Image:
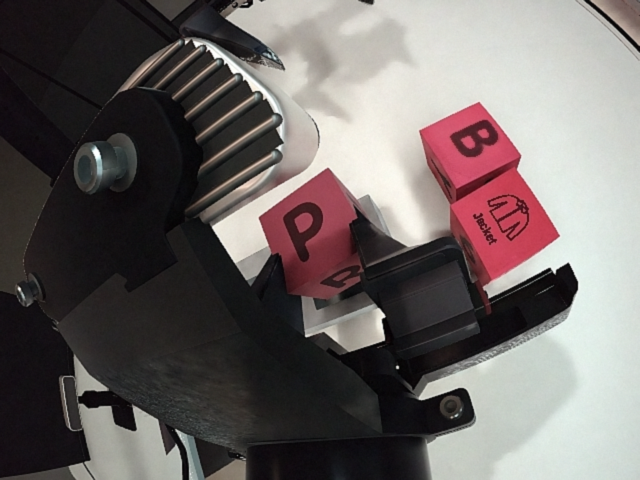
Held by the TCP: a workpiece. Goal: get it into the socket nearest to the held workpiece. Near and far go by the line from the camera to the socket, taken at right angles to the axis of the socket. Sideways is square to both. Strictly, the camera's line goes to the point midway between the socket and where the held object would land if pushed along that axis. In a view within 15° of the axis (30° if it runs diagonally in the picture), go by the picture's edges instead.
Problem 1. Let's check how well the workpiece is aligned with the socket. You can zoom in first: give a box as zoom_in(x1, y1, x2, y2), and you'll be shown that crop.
zoom_in(230, 180, 440, 390)
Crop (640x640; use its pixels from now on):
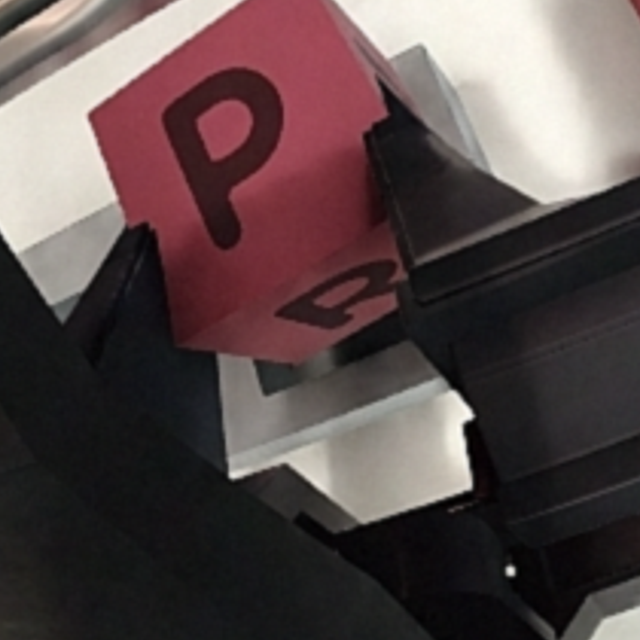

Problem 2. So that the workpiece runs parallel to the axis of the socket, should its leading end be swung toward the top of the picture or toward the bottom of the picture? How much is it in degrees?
0°

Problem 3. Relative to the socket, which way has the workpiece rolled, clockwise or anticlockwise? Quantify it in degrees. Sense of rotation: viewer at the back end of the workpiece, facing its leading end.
7° anticlockwise

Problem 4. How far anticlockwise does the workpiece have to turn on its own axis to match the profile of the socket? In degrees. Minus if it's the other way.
-7

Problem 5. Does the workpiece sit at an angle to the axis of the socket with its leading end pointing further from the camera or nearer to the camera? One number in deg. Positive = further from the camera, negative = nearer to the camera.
0

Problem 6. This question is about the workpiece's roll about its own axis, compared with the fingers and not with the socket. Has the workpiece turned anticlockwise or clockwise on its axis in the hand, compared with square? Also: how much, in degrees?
8° anticlockwise

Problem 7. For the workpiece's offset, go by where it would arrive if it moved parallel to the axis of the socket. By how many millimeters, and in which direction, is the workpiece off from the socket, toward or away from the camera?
3 mm toward the camera

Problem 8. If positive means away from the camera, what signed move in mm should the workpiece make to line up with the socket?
+3 mm
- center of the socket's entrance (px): (327, 253)
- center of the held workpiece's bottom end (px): (344, 210)
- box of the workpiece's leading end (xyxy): [212, 61, 498, 365]
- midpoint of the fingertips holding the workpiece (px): (277, 148)
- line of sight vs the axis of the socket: 24°
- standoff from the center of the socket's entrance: 9 mm
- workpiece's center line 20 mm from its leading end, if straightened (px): (308, 188)
